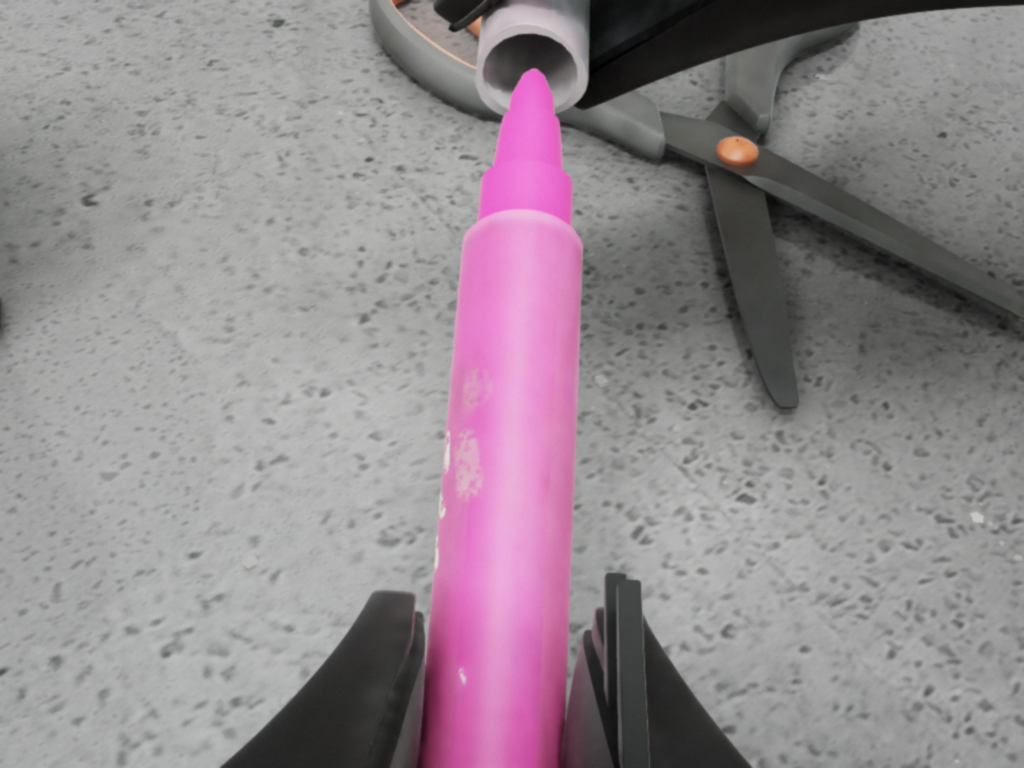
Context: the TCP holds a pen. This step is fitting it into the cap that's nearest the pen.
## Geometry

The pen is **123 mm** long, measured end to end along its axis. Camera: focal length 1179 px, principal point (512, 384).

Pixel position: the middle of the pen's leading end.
(534, 71)
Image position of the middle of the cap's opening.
(530, 74)
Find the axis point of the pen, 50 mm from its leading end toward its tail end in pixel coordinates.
(511, 431)
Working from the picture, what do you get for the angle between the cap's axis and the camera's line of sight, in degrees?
35 deg
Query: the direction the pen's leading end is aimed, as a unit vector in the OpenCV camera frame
[0.06, -0.93, 0.37]
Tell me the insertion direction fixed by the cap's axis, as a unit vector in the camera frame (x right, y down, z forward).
[0.05, -0.76, 0.65]
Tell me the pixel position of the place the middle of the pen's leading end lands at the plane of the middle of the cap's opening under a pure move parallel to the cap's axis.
(534, 69)
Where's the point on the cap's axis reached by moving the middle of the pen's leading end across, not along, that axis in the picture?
(529, 77)
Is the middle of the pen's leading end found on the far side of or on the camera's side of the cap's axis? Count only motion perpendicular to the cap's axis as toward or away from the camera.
Camera's side
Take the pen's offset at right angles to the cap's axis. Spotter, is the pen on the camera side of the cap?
Yes
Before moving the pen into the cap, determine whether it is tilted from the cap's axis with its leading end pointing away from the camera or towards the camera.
Towards
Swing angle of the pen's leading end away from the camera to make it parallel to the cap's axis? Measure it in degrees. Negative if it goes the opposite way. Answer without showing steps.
19
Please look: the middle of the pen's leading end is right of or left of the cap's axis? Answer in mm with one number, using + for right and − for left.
0.5
